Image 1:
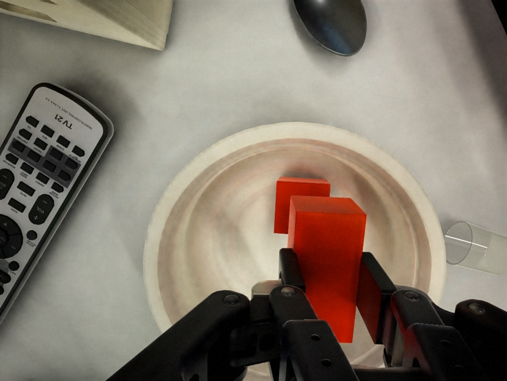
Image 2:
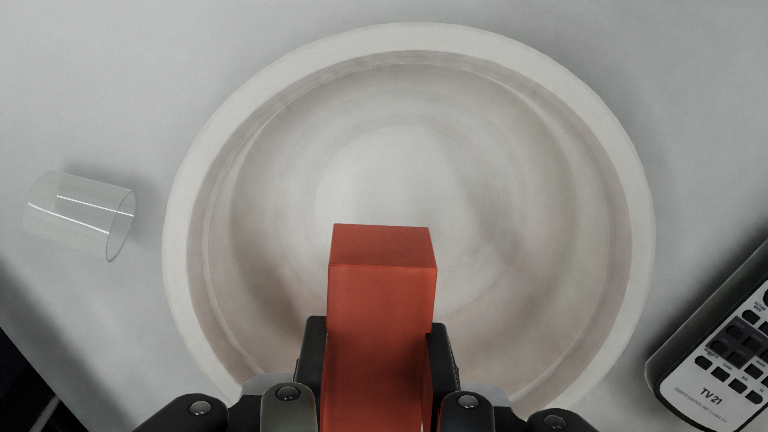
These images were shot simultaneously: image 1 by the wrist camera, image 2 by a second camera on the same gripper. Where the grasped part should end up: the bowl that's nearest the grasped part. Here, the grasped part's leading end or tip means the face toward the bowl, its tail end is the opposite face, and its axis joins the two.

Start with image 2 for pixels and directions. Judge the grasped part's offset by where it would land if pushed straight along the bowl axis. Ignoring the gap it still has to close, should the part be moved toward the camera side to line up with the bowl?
Yes

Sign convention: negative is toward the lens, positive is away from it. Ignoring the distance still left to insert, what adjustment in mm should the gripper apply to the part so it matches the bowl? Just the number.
-11

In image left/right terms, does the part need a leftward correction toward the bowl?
No

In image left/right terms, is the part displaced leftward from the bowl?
Yes

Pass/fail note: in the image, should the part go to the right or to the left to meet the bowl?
To the right
